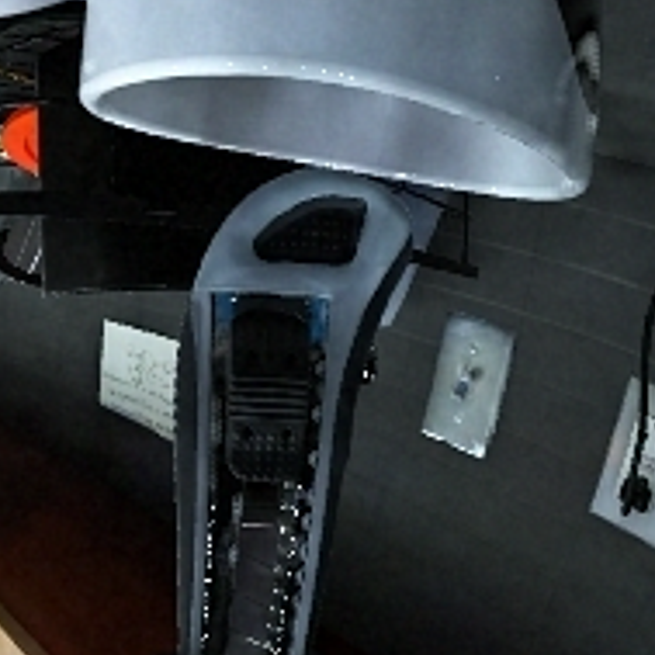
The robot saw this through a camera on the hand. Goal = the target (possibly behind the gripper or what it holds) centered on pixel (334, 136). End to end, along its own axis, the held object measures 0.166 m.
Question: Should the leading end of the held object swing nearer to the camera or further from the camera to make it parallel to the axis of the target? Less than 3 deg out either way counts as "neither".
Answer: neither
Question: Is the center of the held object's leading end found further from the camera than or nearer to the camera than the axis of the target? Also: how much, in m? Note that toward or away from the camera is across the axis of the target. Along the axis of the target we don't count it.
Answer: Hard to tell from this view: probably between 0.002 m further and 0.019 m further. A closer look or another angle would help.
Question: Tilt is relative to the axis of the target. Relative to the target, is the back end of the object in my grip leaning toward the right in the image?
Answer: Yes
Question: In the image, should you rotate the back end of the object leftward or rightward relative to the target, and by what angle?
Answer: Leftward, 5°
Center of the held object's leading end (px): [328, 170]
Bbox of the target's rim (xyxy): [98, 77, 565, 191]
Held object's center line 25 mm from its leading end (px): [323, 294]
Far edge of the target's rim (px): [331, 163]
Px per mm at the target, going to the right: 5.8
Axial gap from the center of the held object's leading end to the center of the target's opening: 0.005 m
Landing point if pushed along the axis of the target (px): [331, 145]
